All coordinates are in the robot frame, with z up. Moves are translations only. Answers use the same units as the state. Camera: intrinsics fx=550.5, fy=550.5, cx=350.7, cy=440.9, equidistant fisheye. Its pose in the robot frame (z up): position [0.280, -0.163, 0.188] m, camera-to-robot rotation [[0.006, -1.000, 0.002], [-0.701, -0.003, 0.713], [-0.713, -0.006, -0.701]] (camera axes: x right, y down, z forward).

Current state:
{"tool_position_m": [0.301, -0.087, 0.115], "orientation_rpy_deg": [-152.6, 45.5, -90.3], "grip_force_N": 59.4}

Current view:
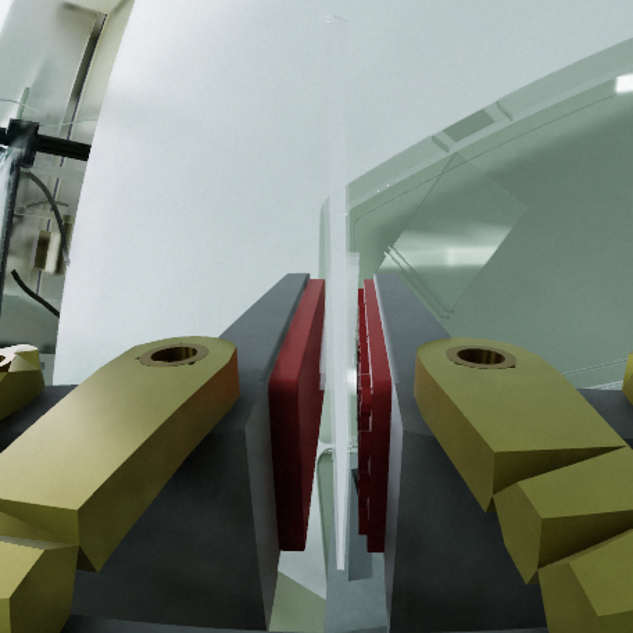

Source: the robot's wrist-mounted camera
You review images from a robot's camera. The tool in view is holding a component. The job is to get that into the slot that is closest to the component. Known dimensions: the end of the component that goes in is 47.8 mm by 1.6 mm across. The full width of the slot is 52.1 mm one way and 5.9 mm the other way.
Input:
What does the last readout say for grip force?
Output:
59.4 N

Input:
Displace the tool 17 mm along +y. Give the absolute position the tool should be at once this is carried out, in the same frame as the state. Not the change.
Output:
[0.301, -0.070, 0.115]

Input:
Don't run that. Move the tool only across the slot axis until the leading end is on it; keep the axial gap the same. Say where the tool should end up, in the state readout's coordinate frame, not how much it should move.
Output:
[0.303, -0.087, 0.112]
